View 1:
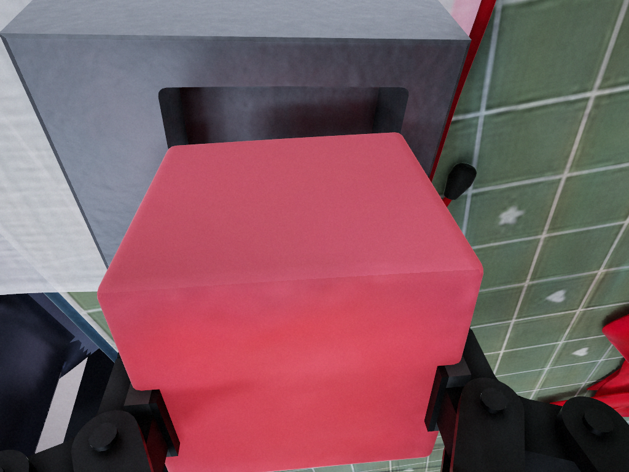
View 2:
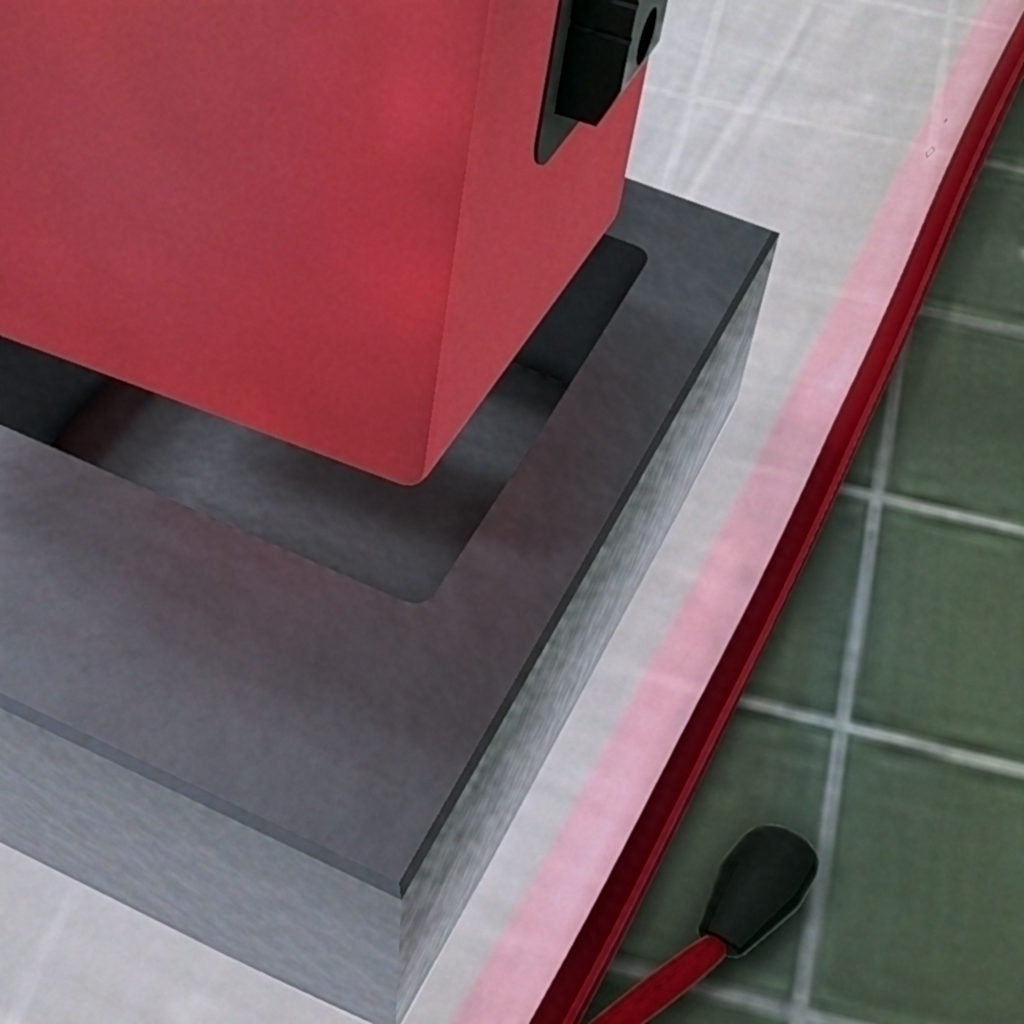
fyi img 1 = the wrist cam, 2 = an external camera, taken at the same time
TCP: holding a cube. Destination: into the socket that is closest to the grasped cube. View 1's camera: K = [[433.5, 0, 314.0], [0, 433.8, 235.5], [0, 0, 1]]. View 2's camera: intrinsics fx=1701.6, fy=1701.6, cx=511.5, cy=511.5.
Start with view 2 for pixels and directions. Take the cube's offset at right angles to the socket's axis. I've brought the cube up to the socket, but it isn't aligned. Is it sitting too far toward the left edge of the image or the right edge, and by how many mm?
The left edge, 2.9 mm
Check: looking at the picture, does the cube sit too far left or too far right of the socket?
Too far left
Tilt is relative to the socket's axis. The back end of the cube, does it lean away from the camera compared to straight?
Yes
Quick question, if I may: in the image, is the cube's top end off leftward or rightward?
It is off 4.6° rightward.
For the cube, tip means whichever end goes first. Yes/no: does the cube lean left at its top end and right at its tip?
no
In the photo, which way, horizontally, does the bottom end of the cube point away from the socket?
Left
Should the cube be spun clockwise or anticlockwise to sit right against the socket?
clockwise
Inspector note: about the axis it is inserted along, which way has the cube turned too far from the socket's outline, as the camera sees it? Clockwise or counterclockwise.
counterclockwise
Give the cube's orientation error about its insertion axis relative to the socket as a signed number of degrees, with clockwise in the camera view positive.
-2.6°
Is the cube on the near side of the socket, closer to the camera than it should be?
Yes
